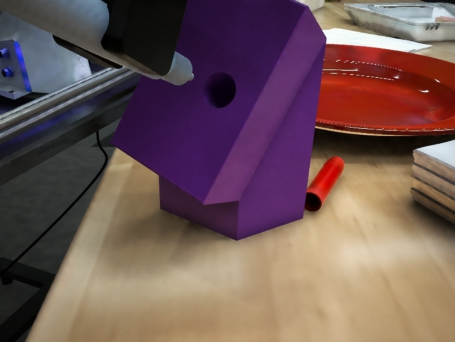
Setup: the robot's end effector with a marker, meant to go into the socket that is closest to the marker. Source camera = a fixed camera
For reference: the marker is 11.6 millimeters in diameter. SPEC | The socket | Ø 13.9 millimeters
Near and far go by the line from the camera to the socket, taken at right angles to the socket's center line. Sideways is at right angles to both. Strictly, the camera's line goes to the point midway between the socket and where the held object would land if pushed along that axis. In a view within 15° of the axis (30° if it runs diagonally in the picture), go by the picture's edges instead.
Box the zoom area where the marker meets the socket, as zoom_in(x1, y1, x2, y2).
zoom_in(150, 40, 260, 150)
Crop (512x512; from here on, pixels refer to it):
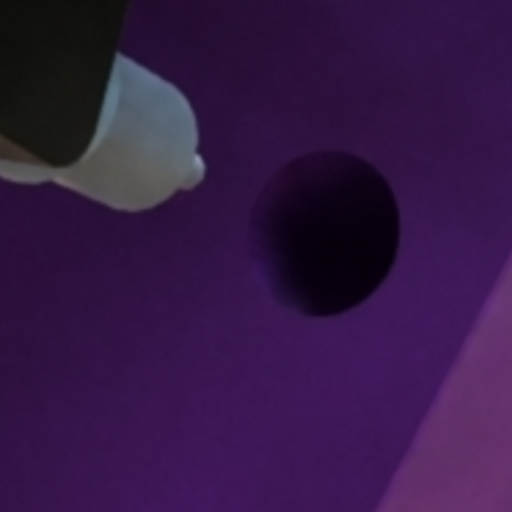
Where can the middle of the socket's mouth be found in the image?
[322, 233]
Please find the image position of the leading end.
[194, 174]
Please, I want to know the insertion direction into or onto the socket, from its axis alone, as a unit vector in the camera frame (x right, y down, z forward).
[0.38, 0.02, 0.92]
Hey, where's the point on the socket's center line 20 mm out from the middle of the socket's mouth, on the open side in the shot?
[215, 183]
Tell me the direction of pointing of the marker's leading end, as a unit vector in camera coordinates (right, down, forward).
[0.36, 0.03, 0.93]
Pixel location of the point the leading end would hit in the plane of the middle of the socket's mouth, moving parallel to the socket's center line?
[323, 234]
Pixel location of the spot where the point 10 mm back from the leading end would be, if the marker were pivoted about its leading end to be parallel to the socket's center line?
[127, 142]
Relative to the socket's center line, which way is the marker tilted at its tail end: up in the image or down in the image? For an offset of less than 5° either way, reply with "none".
none
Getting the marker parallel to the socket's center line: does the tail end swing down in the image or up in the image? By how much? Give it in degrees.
down, 1°
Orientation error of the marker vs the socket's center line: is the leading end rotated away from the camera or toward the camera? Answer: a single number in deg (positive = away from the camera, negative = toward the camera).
0
